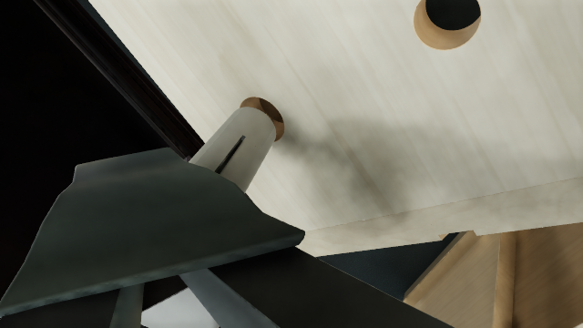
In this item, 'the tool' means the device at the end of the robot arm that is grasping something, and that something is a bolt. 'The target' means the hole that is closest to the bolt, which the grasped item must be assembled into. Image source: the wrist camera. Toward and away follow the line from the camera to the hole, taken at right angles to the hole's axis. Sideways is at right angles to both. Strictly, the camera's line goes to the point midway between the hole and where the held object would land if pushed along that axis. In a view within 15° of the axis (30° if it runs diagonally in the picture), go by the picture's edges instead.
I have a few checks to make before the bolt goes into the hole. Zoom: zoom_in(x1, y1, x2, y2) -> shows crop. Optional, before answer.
zoom_in(180, 60, 340, 220)
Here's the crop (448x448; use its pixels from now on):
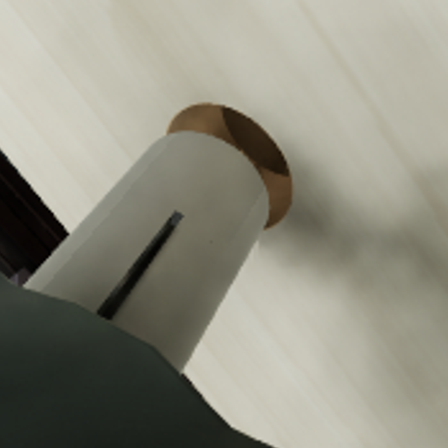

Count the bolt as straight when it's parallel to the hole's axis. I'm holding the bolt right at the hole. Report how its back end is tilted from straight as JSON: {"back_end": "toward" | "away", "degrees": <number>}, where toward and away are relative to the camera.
{"back_end": "toward", "degrees": 5.6}

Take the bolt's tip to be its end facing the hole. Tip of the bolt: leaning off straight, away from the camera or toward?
Away

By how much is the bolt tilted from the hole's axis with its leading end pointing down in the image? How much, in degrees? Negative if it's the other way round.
-6.1

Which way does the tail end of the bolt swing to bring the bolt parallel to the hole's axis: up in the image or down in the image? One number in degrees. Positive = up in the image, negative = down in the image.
6.1

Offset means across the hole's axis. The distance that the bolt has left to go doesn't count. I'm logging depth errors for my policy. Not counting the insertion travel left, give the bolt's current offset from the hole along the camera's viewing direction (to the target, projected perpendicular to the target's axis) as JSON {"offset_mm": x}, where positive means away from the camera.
{"offset_mm": -2.0}

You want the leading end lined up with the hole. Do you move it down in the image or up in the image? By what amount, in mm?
Down, 0.1 mm

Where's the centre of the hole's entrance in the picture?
(227, 169)

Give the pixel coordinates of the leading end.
(205, 190)

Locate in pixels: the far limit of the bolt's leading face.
(170, 226)

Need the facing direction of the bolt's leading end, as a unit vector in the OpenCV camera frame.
[0.32, -0.61, 0.72]

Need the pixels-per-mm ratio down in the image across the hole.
9.3

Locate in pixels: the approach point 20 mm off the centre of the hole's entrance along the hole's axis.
(122, 274)

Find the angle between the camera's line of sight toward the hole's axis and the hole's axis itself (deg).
45.6°

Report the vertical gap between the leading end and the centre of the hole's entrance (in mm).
6.3 mm

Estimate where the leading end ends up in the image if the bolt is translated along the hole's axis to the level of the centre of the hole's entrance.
(236, 159)
